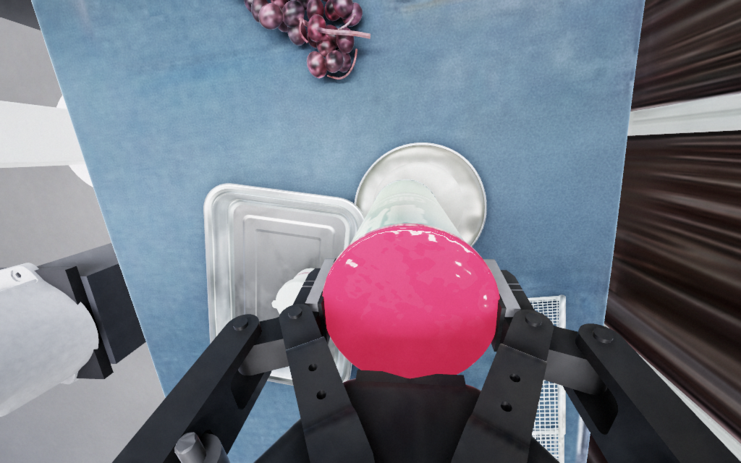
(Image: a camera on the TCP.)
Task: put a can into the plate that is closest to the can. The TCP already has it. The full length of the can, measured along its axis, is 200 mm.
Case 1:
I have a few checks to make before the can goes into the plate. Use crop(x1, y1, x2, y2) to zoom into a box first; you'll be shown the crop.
crop(270, 60, 510, 300)
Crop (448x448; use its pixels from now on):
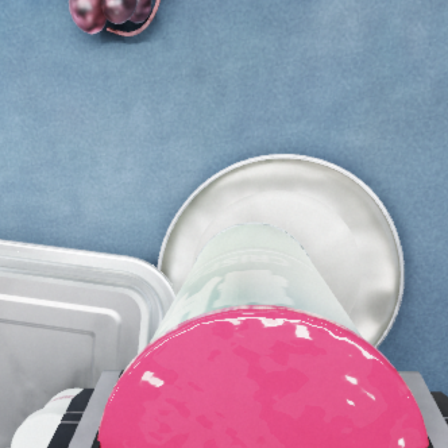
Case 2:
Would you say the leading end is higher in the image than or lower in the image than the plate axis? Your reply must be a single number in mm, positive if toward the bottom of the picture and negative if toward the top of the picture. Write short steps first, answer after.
Leading end at (252, 283), plate at (278, 282)
Gap along the axis ≈ 1.9 mm
Pushed straight in, it lands at (252, 282)
Its miss has a component of 1.3 px toward the bottom of the picture
Scale that way ≈ 1.74 px/mm
Offset = 1.3 / 1.74 = 0.7 mm
=> 0.7
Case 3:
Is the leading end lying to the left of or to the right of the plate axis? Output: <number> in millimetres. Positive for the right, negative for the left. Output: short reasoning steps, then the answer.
Leading end at (252, 283), plate at (278, 282)
Gap along the axis ≈ 1.9 mm
Pushed straight in, it lands at (252, 282)
Its miss has a component of 25.8 px to the left
Scale that way ≈ 1.79 px/mm
Offset = 25.8 / 1.79 = 14.4 mm
=> -14.4
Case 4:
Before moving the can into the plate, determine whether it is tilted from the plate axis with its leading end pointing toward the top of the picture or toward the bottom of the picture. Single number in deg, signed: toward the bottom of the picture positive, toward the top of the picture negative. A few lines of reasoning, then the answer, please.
Leading end at (252, 283)
50 mm back along its center line: (252, 304)
If it were straight, that would be at (252, 304)
The difference has a component of 0.1 px toward the top of the picture
At about 2.05 px/mm, that's 0.1 / 2.05 = 0.0 mm
Its back end leans asin(0.0 / 50) = 0° that way
=> 0
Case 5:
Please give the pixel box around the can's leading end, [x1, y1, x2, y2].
[191, 221, 314, 341]
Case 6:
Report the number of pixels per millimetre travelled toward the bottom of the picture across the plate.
1.8
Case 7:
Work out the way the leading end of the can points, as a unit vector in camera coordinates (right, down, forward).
[0.11, -0.26, 0.96]
